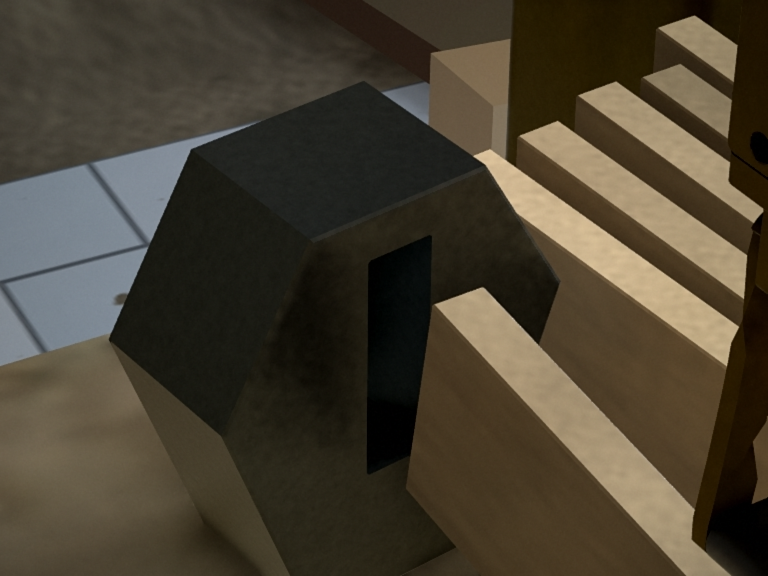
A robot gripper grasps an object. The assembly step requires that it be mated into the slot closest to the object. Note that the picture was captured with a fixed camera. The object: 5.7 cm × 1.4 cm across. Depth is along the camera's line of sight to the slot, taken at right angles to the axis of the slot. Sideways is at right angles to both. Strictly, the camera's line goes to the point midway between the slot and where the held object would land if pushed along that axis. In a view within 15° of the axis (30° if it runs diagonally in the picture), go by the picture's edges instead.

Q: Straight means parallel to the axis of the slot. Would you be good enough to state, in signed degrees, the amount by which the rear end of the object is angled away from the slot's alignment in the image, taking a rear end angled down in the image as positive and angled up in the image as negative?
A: +8°

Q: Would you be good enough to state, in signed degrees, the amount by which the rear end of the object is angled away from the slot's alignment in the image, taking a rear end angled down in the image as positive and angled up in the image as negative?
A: +8°

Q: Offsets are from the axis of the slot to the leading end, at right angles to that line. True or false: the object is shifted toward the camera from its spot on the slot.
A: False

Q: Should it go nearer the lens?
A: Yes

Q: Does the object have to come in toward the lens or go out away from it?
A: in
